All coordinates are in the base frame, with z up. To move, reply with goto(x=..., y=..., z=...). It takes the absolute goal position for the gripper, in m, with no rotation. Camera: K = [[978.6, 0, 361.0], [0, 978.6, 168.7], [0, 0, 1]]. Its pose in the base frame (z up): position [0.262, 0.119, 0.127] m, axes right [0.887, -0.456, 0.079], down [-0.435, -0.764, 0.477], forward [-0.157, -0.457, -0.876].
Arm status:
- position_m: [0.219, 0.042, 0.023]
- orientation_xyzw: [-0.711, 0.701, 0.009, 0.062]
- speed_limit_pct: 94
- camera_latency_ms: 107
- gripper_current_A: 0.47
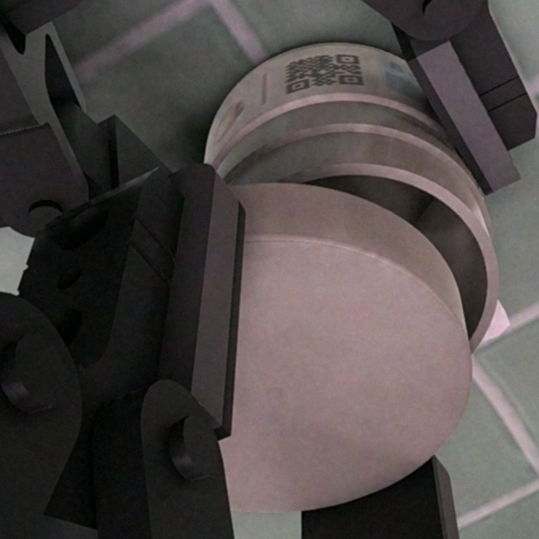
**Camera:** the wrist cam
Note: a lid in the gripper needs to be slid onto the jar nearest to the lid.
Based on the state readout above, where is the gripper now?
[0.219, 0.042, 0.023]
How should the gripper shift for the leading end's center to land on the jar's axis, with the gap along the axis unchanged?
goto(x=0.228, y=0.036, z=0.023)
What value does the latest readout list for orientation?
[-0.711, 0.701, 0.009, 0.062]
